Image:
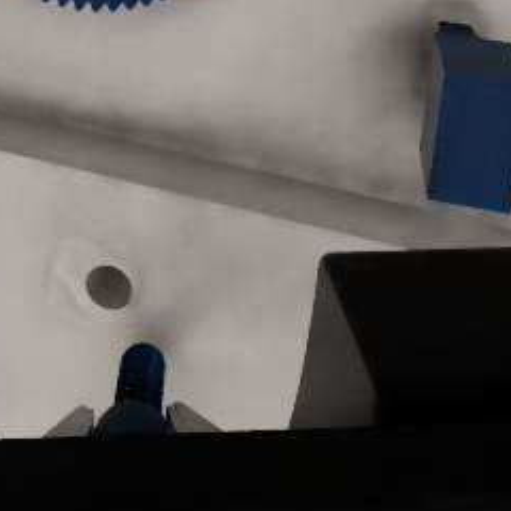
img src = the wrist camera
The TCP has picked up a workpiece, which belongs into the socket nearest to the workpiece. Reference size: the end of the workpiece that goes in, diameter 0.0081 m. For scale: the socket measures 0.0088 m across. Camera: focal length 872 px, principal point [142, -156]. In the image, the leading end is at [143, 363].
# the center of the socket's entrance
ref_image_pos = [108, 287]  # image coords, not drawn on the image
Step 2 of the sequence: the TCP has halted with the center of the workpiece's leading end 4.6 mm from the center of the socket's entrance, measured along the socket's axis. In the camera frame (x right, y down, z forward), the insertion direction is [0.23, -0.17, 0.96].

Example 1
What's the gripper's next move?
Swing the workpiece's rear end 5° left and 12° away from the camera, pivoting on its leading end. Shift the workpiece 10.5 mm left and 7.8 mm toward the camera. Then guide it straight in.
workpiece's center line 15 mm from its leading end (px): [136, 417]
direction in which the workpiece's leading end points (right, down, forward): [0.07, 0.00, 1.00]
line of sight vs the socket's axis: 40°
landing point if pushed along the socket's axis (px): [148, 345]
